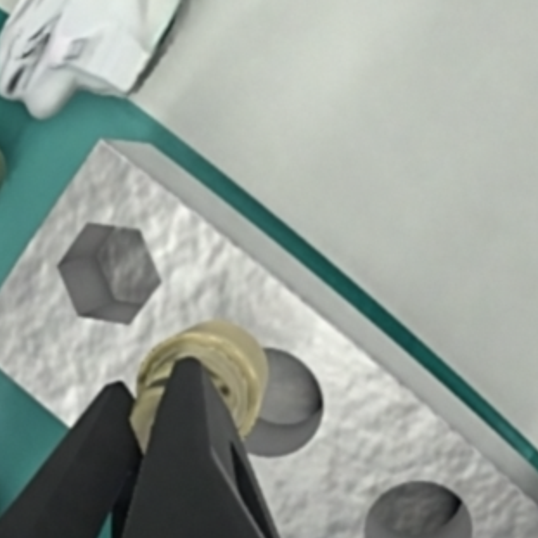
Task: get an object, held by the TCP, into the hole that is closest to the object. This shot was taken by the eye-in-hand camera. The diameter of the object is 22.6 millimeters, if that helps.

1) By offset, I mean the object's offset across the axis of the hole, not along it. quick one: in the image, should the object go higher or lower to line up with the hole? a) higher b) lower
b
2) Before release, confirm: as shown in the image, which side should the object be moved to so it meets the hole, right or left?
Right
